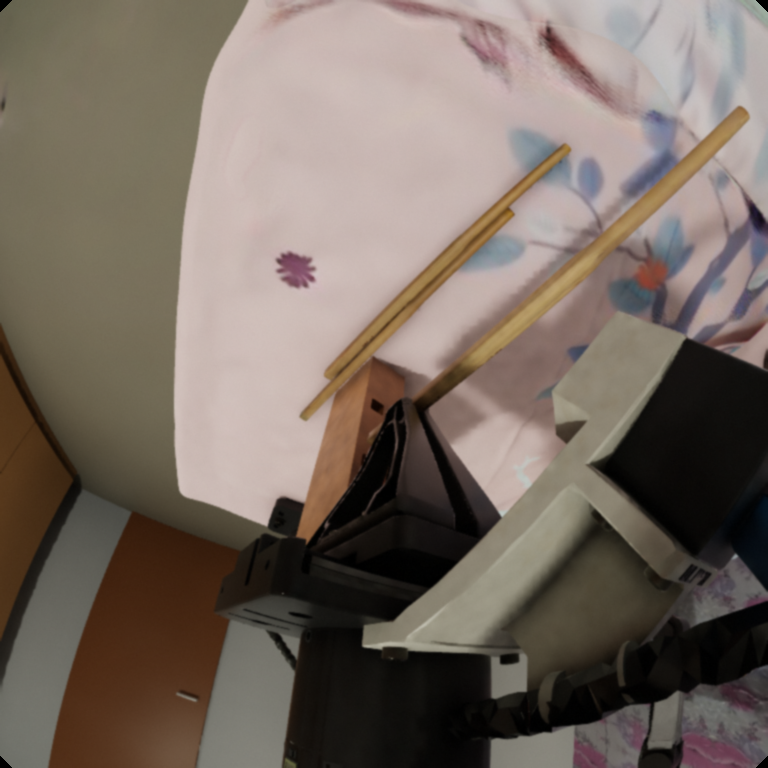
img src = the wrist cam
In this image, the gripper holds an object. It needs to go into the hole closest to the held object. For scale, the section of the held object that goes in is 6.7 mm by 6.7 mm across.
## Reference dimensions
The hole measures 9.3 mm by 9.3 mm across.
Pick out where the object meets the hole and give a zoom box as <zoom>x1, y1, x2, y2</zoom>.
<zoom>320, 400, 420, 500</zoom>
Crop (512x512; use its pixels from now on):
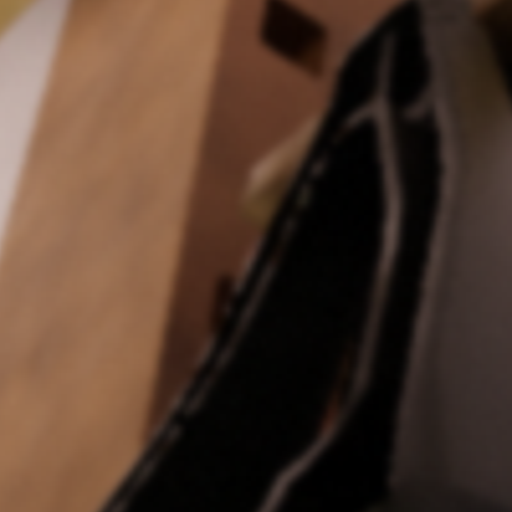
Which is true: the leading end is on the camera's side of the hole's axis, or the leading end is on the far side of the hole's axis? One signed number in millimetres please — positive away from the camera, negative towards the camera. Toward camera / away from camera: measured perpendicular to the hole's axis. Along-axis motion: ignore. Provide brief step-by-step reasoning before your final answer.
Leading end at (269, 209), hole at (250, 325)
Gap along the axis ≈ 11.1 mm
Pushed straight in, it lands at (201, 262)
Its miss has a component of 0.2 px towards the camera
Scale that way ≈ 6.58 px/mm
Offset = 0.2 / 6.58 = 0.0 mm
So: 0.0
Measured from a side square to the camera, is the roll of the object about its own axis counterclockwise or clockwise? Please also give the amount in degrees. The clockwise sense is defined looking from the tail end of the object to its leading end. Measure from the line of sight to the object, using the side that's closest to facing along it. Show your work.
Across its leading end, its midline runs from (242, 191) to (295, 227)
Square to the camera, that would run from (247, 183) to (290, 236)
So it's rolled about 23° counterclockwise
So: Counterclockwise, 23°
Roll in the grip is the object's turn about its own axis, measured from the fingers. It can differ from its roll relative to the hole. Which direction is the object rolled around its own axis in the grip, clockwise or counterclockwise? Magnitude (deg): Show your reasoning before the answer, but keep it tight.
Across its leading end, its midline runs from (242, 191) to (295, 227)
Square in the fingers, that would run from (240, 196) to (297, 223)
So it's rolled about 10° clockwise
So: Clockwise, 10°
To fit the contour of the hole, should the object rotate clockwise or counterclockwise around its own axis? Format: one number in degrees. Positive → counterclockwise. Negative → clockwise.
7
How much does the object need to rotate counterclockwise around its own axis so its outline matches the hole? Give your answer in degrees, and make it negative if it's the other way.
7
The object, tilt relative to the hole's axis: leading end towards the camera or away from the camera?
Away
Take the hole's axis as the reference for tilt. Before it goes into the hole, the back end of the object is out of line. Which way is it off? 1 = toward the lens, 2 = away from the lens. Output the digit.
1
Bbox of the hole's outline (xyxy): [207, 269, 290, 382]
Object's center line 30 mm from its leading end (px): (457, 57)
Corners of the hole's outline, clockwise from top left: (219, 269), (290, 311), (281, 382), (207, 340)
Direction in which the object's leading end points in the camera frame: [-0.56, 0.54, 0.62]
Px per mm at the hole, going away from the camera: 6.6
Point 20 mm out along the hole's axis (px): (378, 232)
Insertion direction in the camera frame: [-0.63, 0.57, 0.53]
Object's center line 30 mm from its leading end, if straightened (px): (477, 45)
